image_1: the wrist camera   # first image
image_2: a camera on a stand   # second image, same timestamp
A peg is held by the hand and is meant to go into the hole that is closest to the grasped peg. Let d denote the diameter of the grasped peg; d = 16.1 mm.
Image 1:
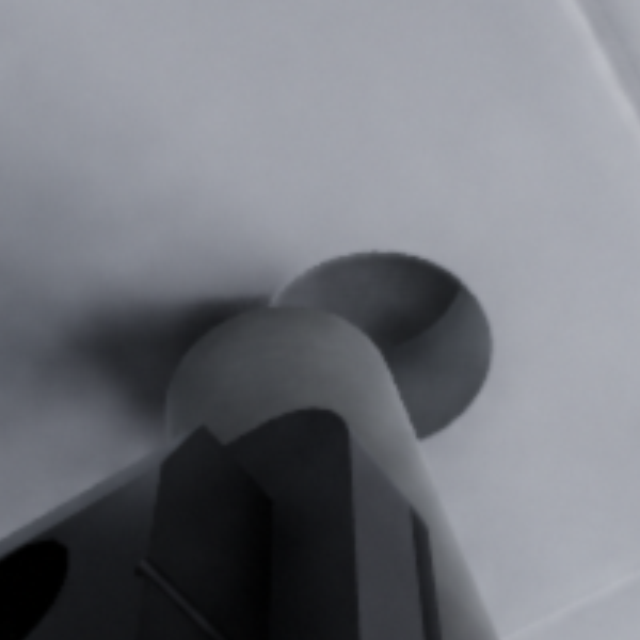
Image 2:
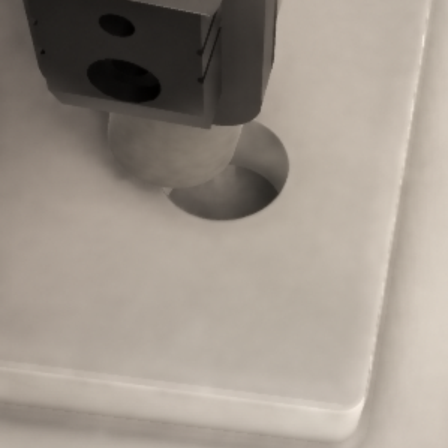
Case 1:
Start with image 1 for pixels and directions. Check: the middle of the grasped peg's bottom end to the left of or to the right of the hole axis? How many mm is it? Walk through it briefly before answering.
Leading end at [280, 405], hole at [373, 357]
Gap along the axis ≈ 2.1 mm
Pushed straight in, it lands at [280, 388]
Its miss has a component of 95.5 px left
Scale that way ≈ 13.93 px/mm
Offset = 95.5 / 13.93 = 6.9 mm
So: left, 6.9 mm

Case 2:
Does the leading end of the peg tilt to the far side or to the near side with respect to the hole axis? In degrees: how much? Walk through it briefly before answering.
If it were straight, the peg would be seen about 35° from end-on
It's seen about 31° from end-on
Its rear end leans 35 - 31 = 4° to the near side, so its leading end points to the far side
So: far side, 4°

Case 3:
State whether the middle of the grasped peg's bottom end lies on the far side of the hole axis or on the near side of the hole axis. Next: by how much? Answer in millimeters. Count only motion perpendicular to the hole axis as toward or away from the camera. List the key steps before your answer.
Image 1: leading end at [280, 405], hole at [373, 357]
Image 2: leading end at [173, 137], hole at [224, 164]
Let g be the gap along the axis, d the offset away from image 1's camera, and s the offset to the right in image 1
s ≈ -6.9 mm
In image 1 it looks 2.6 mm out along the axis: 0.55 g + 0.83 d + 0.06 s = 2.6
In image 2 it looks 3.8 mm out along the axis: 0.53 g - 0.62 d - 0.59 s = 3.8
Solving: g = 2.1 mm, d = 2.2 mm
So: far side, 2.2 mm

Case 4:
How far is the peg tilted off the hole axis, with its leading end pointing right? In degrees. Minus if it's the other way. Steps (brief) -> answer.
Leading end at [280, 405]
10 mm back along its center line: [300, 482]
If it were straight, that would be at [282, 495]
The difference has a component of 18.8 px right
At about 15.52 px/mm, that's 18.8 / 15.52 = 1.2 mm
Its rear end leans asin(1.2 / 10) = 7° that way, so its leading end points left
So: -7
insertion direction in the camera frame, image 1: [-0.10, -0.60, 0.79]
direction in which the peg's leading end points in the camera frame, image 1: [-0.22, -0.52, 0.83]
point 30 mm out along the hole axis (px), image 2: [223, 26]
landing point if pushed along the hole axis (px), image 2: [173, 146]
